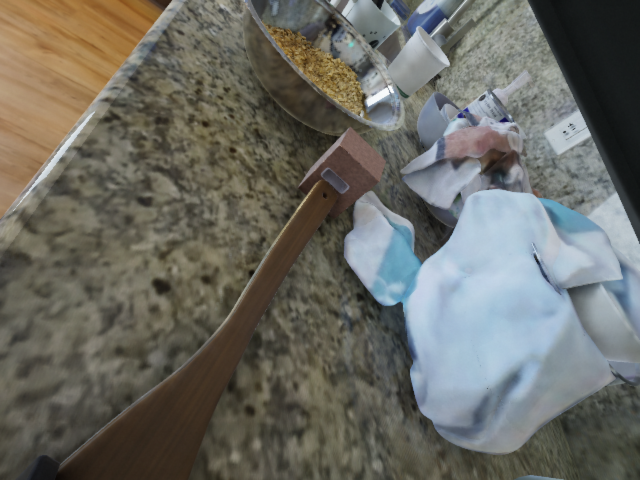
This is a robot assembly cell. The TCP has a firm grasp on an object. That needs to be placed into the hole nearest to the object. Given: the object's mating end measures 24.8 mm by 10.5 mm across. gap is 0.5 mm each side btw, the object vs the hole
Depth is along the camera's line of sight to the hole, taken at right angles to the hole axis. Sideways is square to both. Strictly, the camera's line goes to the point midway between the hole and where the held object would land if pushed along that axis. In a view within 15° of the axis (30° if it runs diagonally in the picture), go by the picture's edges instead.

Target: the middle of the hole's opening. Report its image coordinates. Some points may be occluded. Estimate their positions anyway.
(335, 181)
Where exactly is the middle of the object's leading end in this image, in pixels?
(328, 188)
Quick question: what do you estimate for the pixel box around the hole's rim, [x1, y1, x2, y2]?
[321, 168, 348, 193]
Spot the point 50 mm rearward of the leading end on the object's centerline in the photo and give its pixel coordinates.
(309, 216)
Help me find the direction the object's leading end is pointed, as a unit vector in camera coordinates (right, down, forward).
[0.35, -0.60, 0.72]
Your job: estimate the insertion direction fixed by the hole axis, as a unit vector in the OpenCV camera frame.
[0.28, -0.62, 0.73]
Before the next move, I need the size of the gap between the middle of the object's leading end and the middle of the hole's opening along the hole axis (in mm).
2 mm
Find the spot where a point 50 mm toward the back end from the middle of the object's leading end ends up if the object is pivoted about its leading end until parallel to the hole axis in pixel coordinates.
(312, 217)
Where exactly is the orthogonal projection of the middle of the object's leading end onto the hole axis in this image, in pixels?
(334, 181)
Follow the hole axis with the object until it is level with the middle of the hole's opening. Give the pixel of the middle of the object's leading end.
(328, 187)
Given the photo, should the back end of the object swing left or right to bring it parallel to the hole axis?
right
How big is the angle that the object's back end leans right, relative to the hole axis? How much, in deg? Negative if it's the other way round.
-3.8
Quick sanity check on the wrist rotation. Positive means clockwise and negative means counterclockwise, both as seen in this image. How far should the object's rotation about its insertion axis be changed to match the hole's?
-8.1°
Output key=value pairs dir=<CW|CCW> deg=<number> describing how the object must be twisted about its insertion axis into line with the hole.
dir=CCW deg=8.1
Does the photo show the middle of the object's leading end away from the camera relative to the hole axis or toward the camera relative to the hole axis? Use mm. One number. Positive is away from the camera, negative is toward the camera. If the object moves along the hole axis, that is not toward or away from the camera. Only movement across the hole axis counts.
9
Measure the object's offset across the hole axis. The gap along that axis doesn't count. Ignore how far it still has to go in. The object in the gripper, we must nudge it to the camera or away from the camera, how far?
To the camera, 9 mm.
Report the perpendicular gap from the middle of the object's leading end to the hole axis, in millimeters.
10 mm
